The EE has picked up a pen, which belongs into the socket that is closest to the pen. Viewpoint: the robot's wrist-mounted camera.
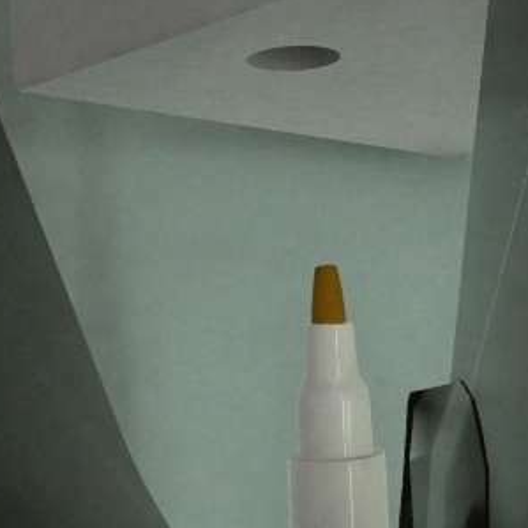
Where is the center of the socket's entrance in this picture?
(293, 58)

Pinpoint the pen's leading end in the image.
(325, 265)

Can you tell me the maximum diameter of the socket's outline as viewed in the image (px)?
95

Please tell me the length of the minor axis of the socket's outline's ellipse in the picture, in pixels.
25

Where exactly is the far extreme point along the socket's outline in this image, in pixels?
(294, 70)

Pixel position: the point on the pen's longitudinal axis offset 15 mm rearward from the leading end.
(334, 428)

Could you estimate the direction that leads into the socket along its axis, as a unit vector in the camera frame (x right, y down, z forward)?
[-0.05, -1.00, 0.01]

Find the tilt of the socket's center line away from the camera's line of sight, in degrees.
75

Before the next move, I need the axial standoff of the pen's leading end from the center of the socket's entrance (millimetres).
19.8

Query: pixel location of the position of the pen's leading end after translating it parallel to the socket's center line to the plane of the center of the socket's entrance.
(314, 50)

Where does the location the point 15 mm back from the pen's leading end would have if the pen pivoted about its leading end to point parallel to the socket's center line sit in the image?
(334, 428)

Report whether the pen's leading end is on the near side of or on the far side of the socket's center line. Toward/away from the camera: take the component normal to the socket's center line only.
near side

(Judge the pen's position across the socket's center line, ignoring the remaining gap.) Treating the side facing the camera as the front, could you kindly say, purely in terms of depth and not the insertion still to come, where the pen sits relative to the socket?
In front of it
